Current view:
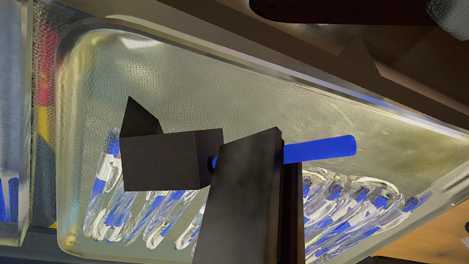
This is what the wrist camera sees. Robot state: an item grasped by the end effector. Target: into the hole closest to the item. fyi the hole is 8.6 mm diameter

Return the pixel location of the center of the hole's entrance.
[211, 164]
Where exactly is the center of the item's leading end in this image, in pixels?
[215, 163]
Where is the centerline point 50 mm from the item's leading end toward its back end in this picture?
[334, 147]
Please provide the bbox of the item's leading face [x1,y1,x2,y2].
[210, 156, 219, 171]
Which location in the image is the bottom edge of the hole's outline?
[212, 174]
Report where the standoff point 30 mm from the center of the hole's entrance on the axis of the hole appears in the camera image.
[281, 160]
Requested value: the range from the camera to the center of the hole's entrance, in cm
13.8 cm
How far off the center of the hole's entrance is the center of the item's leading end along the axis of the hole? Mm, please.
4 mm
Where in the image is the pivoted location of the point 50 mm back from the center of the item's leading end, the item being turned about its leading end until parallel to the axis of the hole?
[345, 156]
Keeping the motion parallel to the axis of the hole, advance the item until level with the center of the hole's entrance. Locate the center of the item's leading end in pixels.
[207, 164]
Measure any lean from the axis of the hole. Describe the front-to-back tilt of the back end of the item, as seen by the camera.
Leaning toward the camera
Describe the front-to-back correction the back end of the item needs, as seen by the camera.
Leaning away from the camera
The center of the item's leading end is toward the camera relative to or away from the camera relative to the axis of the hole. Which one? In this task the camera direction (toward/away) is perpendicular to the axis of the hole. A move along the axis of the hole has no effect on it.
Toward
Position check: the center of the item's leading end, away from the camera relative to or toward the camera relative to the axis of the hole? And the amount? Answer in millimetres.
Toward, 4 mm
